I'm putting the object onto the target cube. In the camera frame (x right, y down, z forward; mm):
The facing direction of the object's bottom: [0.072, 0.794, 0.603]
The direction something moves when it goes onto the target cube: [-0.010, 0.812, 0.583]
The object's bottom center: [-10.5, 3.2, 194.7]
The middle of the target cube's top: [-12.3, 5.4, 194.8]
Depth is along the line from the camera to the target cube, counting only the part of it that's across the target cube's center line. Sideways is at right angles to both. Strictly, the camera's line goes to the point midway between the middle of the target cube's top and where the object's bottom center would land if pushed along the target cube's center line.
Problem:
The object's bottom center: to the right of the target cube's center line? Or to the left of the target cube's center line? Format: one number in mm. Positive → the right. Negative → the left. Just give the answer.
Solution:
1.9
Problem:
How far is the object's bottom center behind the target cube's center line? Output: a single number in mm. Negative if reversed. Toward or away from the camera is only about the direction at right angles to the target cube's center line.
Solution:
1.1
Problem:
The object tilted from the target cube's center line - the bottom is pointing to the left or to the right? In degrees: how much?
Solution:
Right, 5°
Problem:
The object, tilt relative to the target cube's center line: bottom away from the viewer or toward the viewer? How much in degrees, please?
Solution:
Away, 1°
